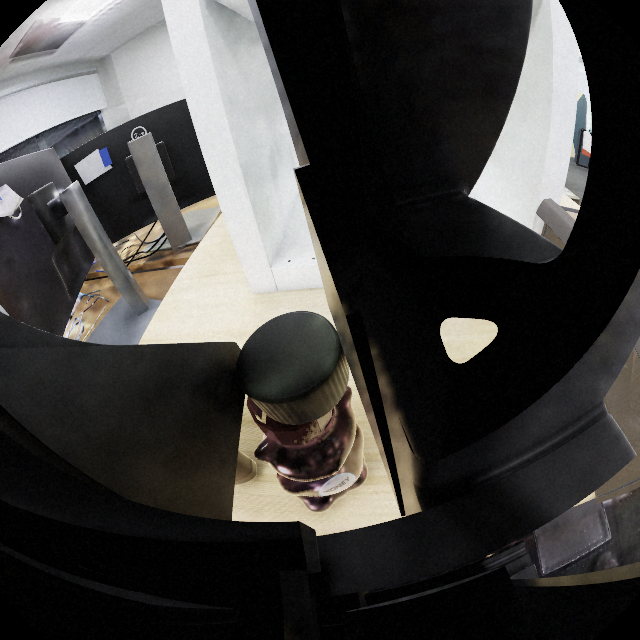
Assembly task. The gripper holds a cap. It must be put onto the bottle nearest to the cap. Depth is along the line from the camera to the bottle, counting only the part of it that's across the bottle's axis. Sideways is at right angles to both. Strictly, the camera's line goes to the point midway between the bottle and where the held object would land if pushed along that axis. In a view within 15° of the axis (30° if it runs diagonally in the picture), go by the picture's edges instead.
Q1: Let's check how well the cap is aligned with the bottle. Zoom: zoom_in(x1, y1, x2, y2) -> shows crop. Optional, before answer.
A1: zoom_in(190, 260, 420, 490)
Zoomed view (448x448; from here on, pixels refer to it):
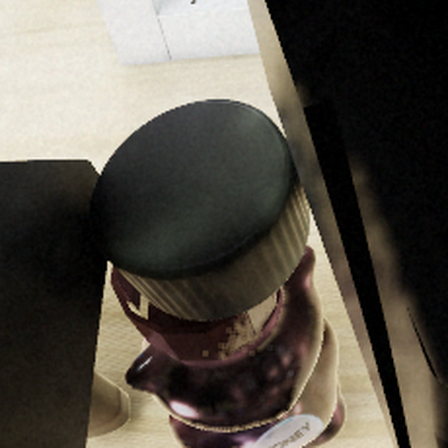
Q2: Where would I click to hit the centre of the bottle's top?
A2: [187, 259]
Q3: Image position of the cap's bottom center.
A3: [215, 229]
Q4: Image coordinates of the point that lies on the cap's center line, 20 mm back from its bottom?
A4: [180, 177]
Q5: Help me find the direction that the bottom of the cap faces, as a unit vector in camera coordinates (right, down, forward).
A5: [0.25, 0.60, 0.76]
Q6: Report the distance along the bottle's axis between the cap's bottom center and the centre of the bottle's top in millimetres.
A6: 5.4 mm
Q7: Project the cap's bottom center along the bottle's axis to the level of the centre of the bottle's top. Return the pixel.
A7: [221, 243]
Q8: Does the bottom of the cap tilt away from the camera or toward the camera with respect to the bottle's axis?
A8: away
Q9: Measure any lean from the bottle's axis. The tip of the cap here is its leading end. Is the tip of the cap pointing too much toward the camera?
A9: No
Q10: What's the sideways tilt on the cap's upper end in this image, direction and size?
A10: Left, 8°
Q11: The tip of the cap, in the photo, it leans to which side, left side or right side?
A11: right
